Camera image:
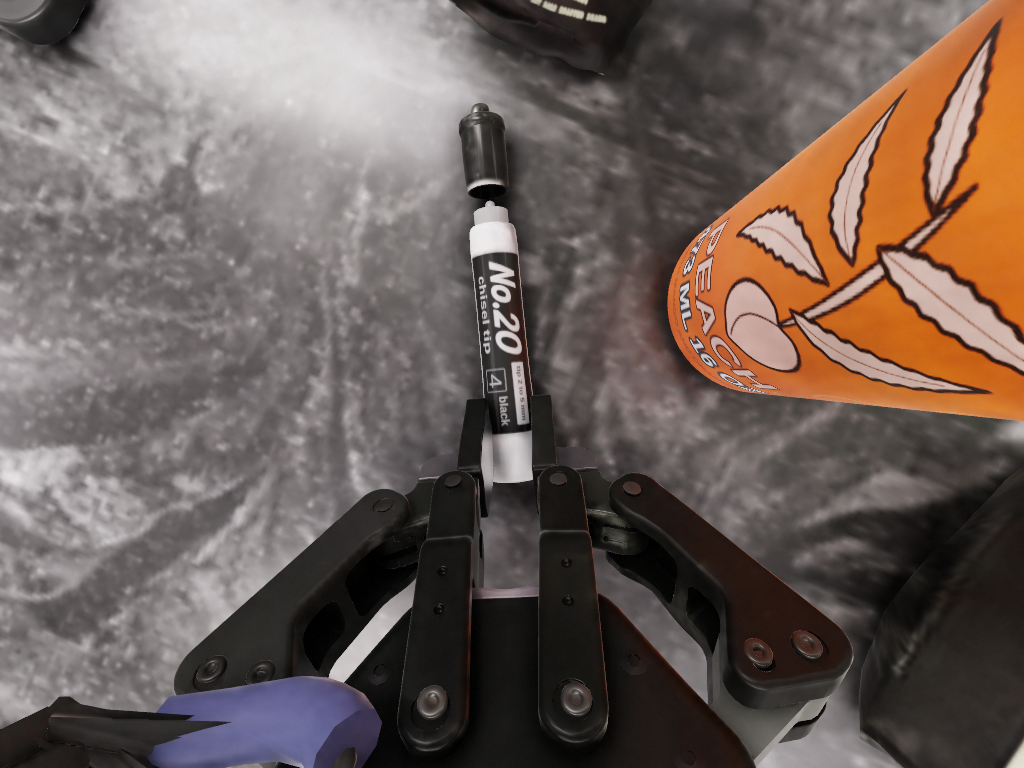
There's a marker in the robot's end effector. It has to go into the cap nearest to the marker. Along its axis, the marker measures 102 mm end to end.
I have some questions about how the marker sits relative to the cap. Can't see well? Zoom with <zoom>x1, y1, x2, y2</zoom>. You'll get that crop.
<zoom>420, 150, 620, 350</zoom>
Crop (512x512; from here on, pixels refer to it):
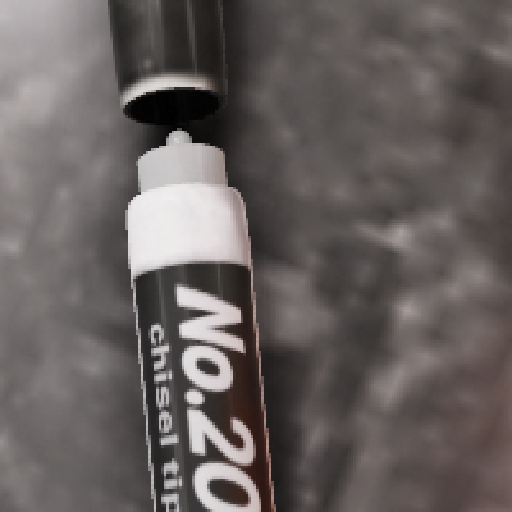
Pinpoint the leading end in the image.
(178, 130)
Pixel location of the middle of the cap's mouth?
(174, 107)
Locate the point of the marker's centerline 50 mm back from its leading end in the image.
(211, 477)
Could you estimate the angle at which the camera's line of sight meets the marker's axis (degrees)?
69 deg
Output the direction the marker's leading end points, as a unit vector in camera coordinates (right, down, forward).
[-0.10, -1.00, 0.00]
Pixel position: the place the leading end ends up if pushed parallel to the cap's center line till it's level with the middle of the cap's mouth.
(175, 102)
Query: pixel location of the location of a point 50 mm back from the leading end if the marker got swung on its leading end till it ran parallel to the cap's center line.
(211, 477)
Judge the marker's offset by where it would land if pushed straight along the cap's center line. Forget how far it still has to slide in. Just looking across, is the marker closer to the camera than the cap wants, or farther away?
closer
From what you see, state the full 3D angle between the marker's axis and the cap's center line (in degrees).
1 deg
